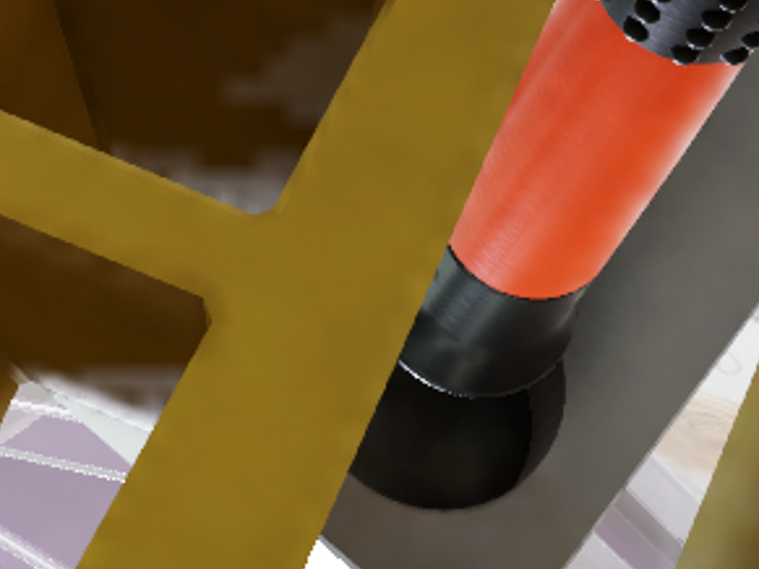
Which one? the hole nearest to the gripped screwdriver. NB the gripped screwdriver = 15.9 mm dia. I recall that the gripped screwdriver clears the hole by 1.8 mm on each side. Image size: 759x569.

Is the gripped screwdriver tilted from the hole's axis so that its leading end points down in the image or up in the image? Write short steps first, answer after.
Leading end at (469, 301)
30 mm back along its center line: (582, 130)
If it were straight, that would be at (562, 146)
The difference has a component of 17.8 px up in the image
At about 15.4 px/mm, that's 17.8 / 15.4 = 1.2 mm
Its rear end leans asin(1.2 / 30) = 2° that way, so its leading end points down in the image
Final answer: Down
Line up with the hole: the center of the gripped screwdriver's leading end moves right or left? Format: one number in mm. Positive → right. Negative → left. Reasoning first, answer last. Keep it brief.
Leading end at (469, 301), hole at (437, 377)
Gap along the axis ≈ 1.4 mm
Pushed straight in, it lands at (465, 306)
Its miss has a component of 29.6 px right
Scale that way ≈ 13.13 px/mm
Offset = 29.6 / 13.13 = 2.3 mm
Final answer: -2.3
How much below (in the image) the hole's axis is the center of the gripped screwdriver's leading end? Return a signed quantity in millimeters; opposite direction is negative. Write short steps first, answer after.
Leading end at (469, 301), hole at (437, 377)
Gap along the axis ≈ 1.4 mm
Pushed straight in, it lands at (465, 306)
Its miss has a component of 72.3 px up in the image
Scale that way ≈ 12.89 px/mm
Offset = 72.3 / 12.89 = 5.6 mm
Final answer: -5.6
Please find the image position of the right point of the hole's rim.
(565, 382)
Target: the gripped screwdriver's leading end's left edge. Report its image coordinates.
(365, 294)
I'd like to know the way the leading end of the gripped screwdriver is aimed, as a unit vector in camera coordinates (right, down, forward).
[-0.18, 0.44, 0.88]
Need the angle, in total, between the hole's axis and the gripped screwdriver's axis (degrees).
3
